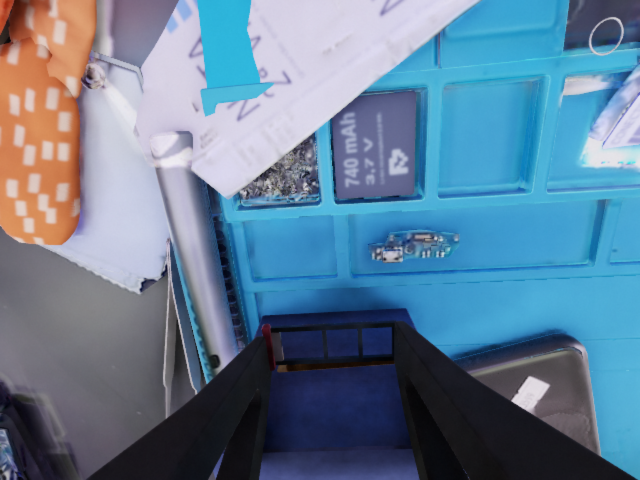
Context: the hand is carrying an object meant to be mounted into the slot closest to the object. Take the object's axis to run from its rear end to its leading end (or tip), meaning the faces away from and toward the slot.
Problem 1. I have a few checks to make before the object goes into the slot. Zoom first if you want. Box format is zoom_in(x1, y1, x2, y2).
zoom_in(180, 200, 460, 480)
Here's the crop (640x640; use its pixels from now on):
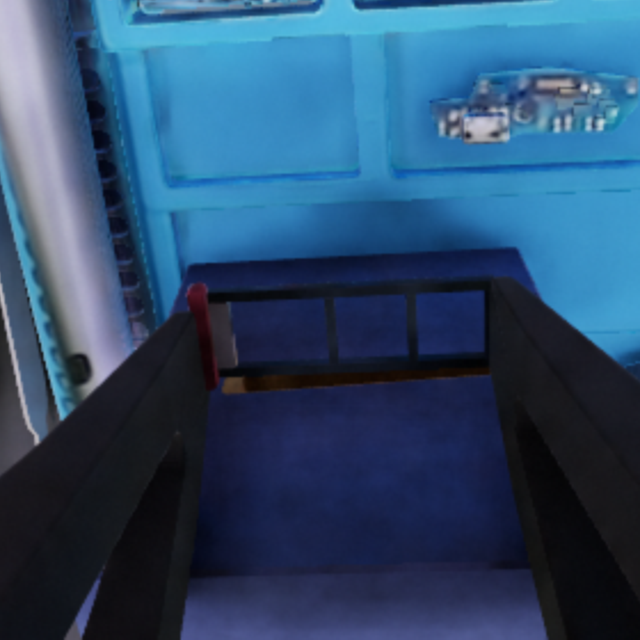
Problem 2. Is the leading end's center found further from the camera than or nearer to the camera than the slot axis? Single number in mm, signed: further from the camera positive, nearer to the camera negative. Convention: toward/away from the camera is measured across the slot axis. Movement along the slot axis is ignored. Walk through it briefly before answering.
Leading end at [347, 380], slot at [369, 379]
Gap along the axis ≈ 10.7 mm
Pushed straight in, it lands at [352, 440]
Its miss has a component of 60.0 px nearer to the camera
Scale that way ≈ 4.97 px/mm
Offset = 60.0 / 4.97 = 12.1 mm
Final answer: -12.1
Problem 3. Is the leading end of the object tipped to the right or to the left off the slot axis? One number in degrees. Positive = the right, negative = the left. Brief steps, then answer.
Leading end at [347, 380]
10 mm back along its center line: [342, 320]
If it were straight, that would be at [342, 320]
The difference has a component of 0.2 px to the right
At about 7.39 px/mm, that's 0.2 / 7.39 = 0.0 mm
Its rear end leans asin(0.0 / 10) = 0° that way
Final answer: 0
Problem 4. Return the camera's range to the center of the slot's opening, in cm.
11.8 cm
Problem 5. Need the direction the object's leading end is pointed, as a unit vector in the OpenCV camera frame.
[0.07, 0.95, 0.31]
